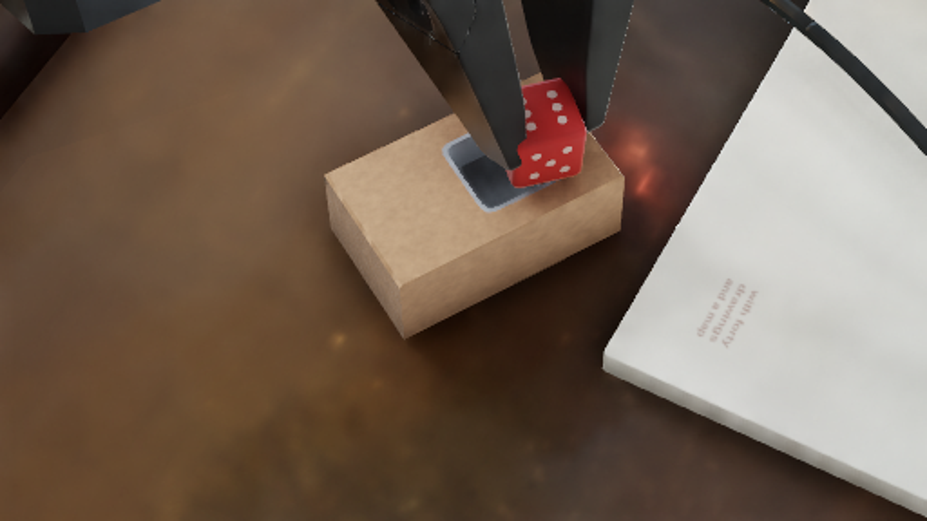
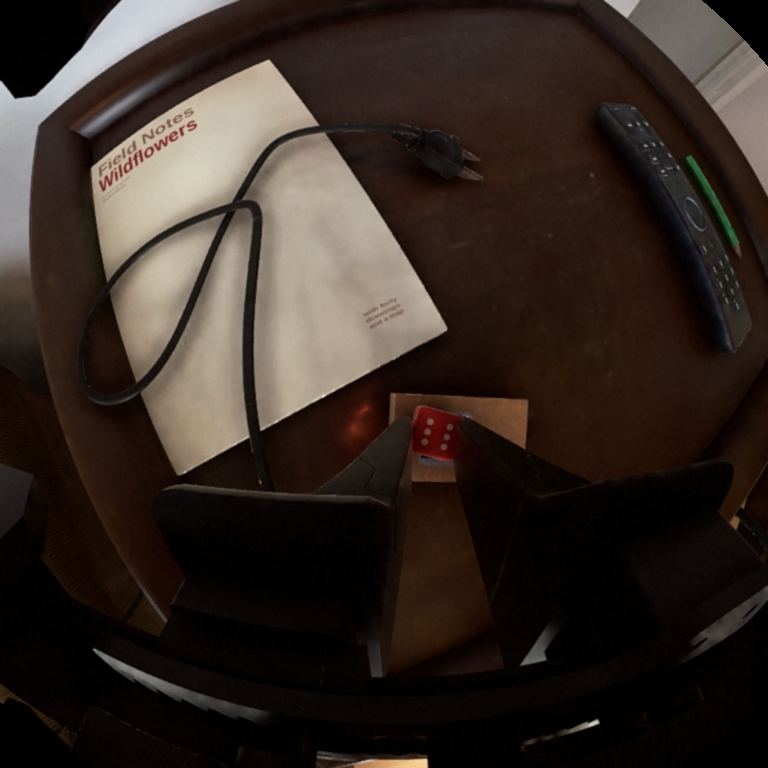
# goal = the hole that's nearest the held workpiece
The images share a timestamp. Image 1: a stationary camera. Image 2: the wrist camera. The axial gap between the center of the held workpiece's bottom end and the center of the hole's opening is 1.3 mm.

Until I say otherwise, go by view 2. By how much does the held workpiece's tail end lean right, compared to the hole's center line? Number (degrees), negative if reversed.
-3
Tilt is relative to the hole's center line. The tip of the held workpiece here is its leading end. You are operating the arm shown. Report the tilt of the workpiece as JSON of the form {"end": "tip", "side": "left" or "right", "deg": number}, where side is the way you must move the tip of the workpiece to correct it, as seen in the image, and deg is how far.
{"end": "tip", "side": "left", "deg": 3}
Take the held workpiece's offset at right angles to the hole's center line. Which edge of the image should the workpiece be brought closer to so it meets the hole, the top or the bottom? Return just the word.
bottom
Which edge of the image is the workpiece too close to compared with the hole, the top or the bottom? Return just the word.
top
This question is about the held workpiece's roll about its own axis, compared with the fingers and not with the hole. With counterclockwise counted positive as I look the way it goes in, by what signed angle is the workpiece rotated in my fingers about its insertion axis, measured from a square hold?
-17°
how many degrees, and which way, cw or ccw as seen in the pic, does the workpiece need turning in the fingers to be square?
17° ccw
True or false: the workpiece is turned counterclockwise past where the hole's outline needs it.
False
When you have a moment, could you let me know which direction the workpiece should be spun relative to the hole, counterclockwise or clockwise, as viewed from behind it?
Counterclockwise
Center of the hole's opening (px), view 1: [503, 161]
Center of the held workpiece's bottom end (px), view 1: [536, 155]
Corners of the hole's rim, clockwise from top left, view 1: [443, 148], [518, 113], [563, 174], [487, 211]
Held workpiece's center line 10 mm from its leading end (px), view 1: [540, 123]
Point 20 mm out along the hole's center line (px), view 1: [502, 97]
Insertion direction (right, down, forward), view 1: [0.02, 0.54, 0.84]
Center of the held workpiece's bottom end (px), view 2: [430, 430]
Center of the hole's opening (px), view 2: [445, 439]
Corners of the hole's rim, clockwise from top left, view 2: [423, 413], [470, 415], [467, 463], [420, 462]
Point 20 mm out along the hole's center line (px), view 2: [462, 447]
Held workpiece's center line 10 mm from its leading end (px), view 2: [435, 433]
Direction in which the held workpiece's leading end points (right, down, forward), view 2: [-0.01, 0.05, 1.00]
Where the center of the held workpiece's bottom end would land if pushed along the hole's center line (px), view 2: [429, 430]
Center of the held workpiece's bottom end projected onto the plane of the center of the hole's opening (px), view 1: [536, 159]
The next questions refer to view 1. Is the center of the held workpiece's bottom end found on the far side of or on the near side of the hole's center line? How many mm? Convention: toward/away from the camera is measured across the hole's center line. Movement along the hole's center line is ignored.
1 mm to the far side
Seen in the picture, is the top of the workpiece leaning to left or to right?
right
